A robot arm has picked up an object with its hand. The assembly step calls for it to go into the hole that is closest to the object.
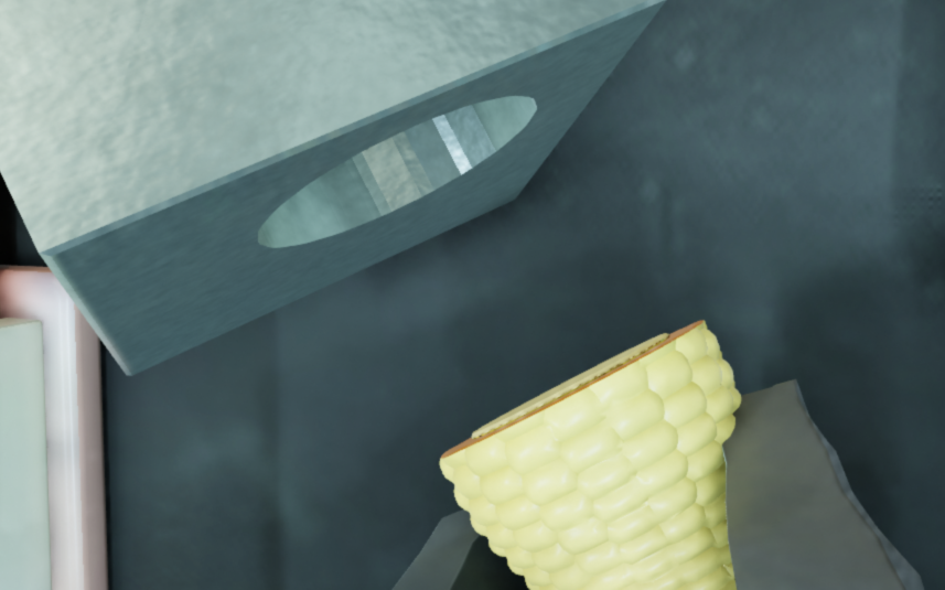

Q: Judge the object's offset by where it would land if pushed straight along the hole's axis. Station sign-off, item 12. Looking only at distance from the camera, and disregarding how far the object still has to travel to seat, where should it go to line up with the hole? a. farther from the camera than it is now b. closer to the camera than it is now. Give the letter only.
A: a
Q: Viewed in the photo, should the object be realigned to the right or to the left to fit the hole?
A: Left
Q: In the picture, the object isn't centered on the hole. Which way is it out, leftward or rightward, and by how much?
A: Rightward, 7.0 mm
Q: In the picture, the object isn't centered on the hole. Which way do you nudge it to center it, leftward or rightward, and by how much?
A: Leftward, 7.0 mm
